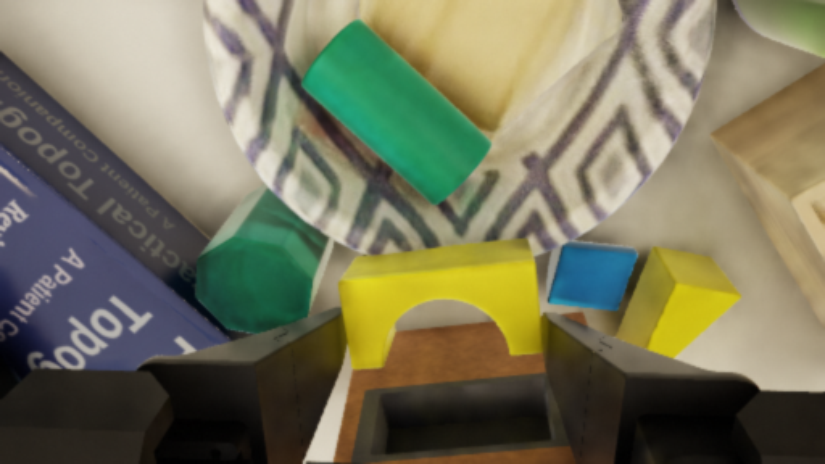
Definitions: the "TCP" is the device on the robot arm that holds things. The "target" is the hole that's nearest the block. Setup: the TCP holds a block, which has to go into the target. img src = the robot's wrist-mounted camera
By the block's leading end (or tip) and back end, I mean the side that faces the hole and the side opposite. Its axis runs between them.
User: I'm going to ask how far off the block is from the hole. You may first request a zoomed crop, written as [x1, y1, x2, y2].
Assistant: [370, 144, 690, 464]
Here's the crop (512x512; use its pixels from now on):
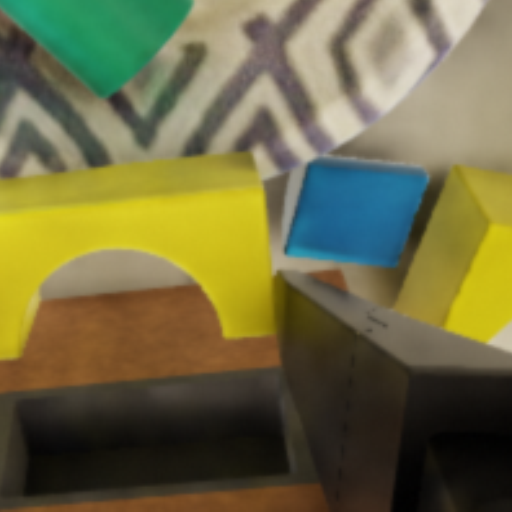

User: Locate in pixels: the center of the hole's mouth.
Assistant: [145, 433]

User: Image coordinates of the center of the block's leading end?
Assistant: [125, 320]

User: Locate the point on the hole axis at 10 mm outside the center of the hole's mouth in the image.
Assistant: [139, 398]

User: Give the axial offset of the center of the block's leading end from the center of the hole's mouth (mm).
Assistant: 30.4 mm

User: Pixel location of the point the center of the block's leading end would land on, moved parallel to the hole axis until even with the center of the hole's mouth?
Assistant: [143, 432]

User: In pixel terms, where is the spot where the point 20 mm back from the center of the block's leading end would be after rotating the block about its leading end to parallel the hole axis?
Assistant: [111, 239]

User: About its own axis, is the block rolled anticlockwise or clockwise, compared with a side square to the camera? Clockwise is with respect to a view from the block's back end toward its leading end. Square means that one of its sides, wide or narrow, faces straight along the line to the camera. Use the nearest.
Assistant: Clockwise

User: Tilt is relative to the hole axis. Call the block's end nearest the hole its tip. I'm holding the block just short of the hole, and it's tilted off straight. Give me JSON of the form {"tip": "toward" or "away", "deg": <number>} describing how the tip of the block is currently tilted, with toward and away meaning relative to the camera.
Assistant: {"tip": "toward", "deg": 12}

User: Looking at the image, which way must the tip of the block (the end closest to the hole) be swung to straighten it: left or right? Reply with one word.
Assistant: right

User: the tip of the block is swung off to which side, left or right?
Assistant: left

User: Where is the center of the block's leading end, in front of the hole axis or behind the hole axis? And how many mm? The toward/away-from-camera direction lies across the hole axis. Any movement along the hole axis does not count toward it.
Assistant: Behind, 0.7 mm
